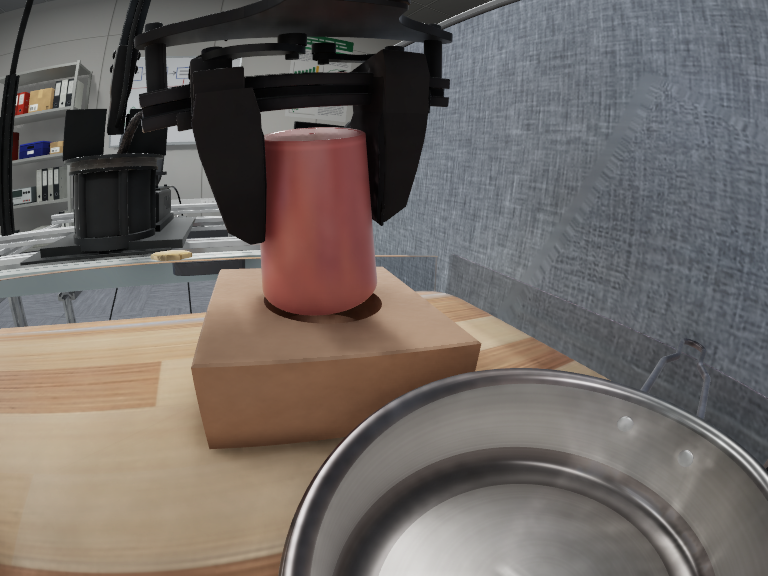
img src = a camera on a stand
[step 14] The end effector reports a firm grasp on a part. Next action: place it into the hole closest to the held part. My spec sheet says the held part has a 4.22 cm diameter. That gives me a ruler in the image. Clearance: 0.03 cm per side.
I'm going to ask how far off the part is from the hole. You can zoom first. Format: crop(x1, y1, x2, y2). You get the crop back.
crop(180, 100, 460, 380)
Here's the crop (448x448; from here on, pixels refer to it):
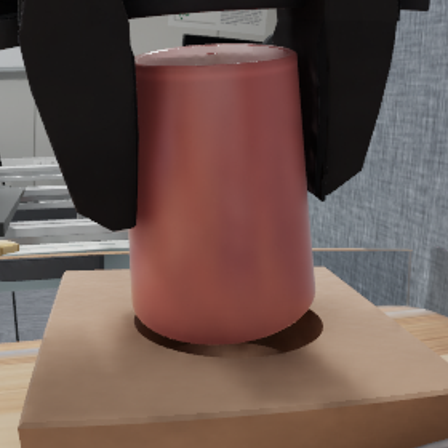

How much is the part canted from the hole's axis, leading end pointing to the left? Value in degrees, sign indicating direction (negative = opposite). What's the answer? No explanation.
-5

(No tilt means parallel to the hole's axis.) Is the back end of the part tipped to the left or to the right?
left

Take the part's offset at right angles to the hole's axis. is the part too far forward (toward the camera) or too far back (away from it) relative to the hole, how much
too far back, 3 mm

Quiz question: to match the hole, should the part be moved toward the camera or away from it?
Toward it

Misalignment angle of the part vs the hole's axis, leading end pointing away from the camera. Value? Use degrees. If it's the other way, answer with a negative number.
14

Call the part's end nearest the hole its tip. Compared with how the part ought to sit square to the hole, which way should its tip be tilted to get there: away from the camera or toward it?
Toward it
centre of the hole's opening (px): [228, 318]
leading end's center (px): [223, 289]
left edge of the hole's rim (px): [135, 315]
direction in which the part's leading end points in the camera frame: [-0.03, 0.84, 0.54]
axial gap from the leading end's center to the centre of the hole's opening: 6 mm
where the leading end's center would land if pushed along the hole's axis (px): [222, 313]
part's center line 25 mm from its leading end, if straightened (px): [228, 180]
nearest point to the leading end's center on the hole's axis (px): [229, 294]
